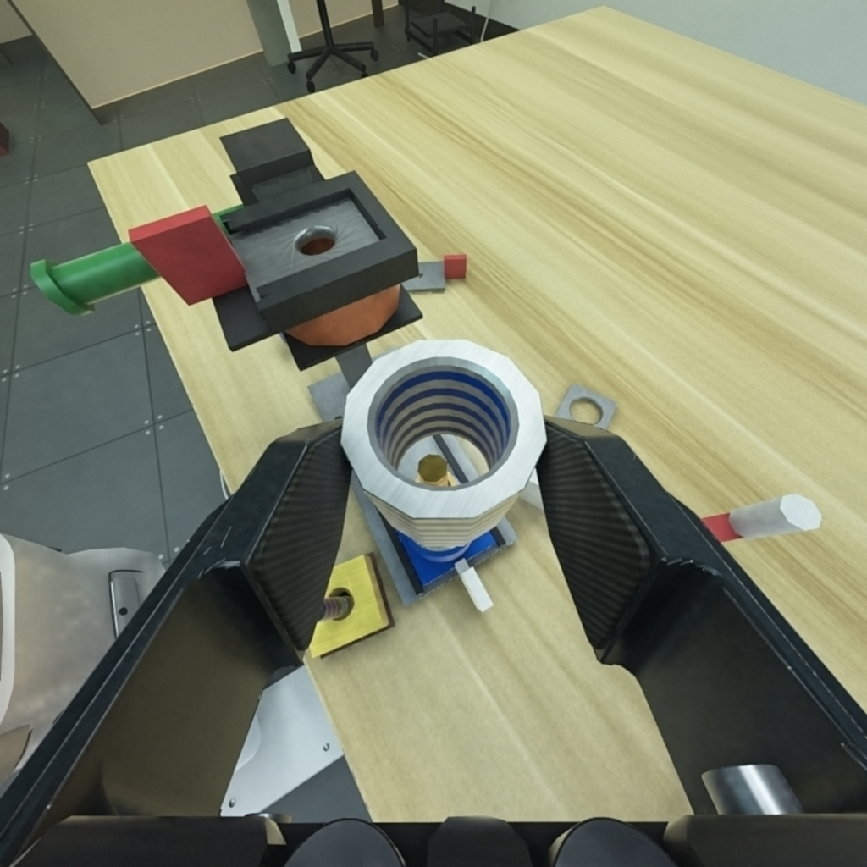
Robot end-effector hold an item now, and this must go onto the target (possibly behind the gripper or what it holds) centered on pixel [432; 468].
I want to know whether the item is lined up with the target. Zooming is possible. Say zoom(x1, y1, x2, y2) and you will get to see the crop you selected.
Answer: zoom(350, 360, 560, 570)
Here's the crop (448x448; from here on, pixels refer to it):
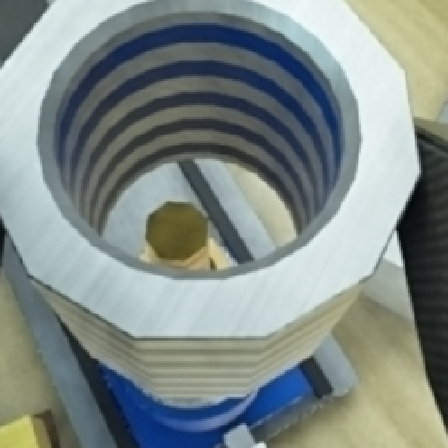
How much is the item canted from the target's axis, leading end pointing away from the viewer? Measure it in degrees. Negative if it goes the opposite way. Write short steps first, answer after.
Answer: If it were straight, the item would be seen about 17° from end-on
It's seen about 18° from end-on
Its upper end leans 18 - 17 = 1° away from the viewer, so its leading end points toward the viewer
Answer: -1
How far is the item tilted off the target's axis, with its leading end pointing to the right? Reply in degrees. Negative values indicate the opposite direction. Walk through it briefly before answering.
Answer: Leading end at [199, 250]
30 mm back along its center line: [198, 175]
If it were straight, that would be at [196, 177]
The difference has a component of 2.4 px to the right
At about 7.99 px/mm, that's 2.4 / 7.99 = 0.3 mm
Its upper end leans asin(0.3 / 30) = 1° that way, so its leading end points to the left
Answer: -1
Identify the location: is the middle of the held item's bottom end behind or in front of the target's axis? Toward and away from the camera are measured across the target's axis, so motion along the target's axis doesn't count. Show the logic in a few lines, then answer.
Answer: Leading end at [199, 250], target at [176, 230]
Gap along the axis ≈ 10.9 mm
Pushed straight on, it lands at [200, 268]
Its miss has a component of 39.9 px toward the viewer
Scale that way ≈ 5.35 px/mm
Offset = 39.9 / 5.35 = 7.5 mm
Answer: in front
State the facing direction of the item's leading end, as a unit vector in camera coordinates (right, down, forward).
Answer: [0.03, 0.43, 0.90]
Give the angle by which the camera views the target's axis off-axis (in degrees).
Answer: 19 deg
